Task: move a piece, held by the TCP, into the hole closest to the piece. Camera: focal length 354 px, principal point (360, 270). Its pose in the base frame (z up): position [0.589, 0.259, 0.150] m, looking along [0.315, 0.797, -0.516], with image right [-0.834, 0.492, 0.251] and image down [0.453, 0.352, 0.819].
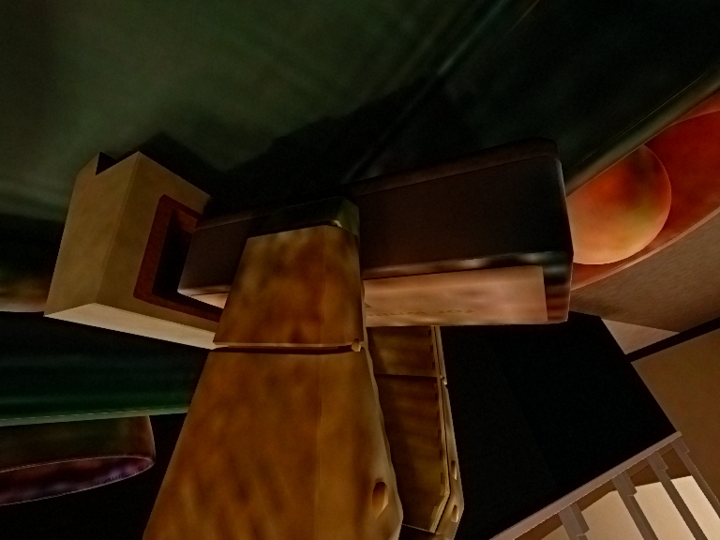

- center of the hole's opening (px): (235, 278)
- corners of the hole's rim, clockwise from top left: (173, 206), (289, 268), (282, 334), (150, 294)
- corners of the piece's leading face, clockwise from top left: (195, 218), (291, 273), (282, 329), (173, 292)
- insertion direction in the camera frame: [-0.87, 0.18, 0.46]
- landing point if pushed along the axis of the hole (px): (240, 281)

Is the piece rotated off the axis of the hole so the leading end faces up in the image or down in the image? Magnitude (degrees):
up, 5°

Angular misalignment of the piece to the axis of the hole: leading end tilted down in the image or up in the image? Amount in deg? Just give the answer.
up, 5°

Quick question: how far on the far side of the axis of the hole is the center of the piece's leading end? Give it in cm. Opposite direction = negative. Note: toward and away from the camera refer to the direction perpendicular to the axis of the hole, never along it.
0.25

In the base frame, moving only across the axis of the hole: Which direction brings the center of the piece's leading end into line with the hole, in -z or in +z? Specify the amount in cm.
-z, 0.04 cm

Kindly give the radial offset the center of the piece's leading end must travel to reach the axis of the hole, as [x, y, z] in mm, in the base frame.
[-0.1, -3.2, -0.4]

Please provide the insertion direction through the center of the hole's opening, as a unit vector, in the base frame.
[0.95, 0.00, -0.31]

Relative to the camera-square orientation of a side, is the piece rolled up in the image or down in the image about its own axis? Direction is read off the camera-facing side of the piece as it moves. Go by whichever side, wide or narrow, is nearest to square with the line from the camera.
up

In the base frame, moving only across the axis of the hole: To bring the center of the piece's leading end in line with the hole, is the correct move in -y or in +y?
-y
